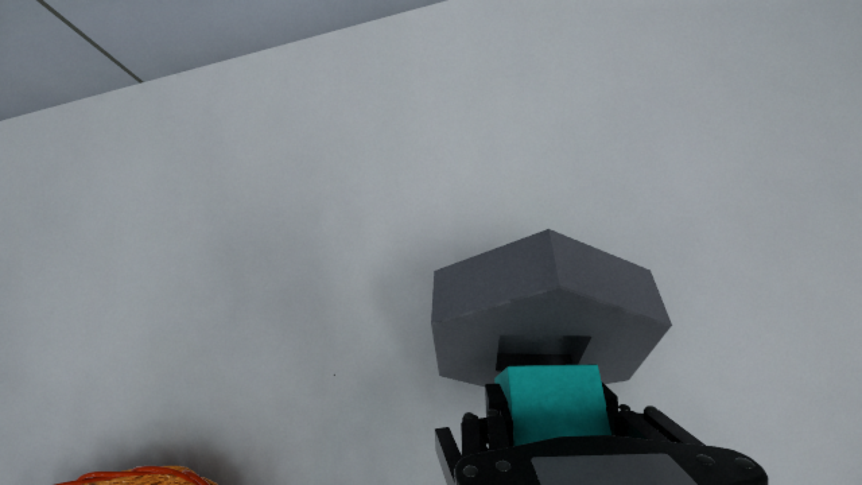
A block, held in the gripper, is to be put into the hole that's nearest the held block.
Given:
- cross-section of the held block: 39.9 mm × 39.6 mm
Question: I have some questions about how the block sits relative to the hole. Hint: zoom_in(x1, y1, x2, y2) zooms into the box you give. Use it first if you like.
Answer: zoom_in(460, 290, 630, 460)
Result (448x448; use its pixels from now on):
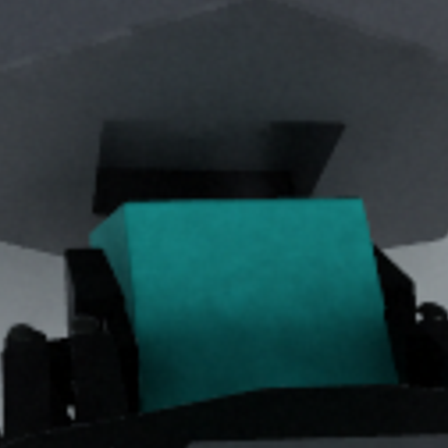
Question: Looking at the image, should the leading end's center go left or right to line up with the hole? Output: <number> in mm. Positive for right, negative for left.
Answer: 0.1
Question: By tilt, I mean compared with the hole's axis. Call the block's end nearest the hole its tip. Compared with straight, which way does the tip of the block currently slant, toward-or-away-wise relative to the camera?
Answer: Toward the camera
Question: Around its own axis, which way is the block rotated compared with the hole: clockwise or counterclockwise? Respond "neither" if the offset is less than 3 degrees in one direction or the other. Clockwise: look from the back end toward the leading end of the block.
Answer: Clockwise
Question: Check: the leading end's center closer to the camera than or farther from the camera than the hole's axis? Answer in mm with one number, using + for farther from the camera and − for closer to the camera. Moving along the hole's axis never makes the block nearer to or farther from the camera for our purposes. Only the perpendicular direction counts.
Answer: 0.0
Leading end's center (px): (213, 215)
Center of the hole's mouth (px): (207, 173)
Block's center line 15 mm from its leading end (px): (225, 304)
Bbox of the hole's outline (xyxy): [91, 119, 346, 219]
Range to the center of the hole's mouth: 20.7 cm
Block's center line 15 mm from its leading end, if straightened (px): (224, 299)
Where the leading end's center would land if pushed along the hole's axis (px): (207, 173)
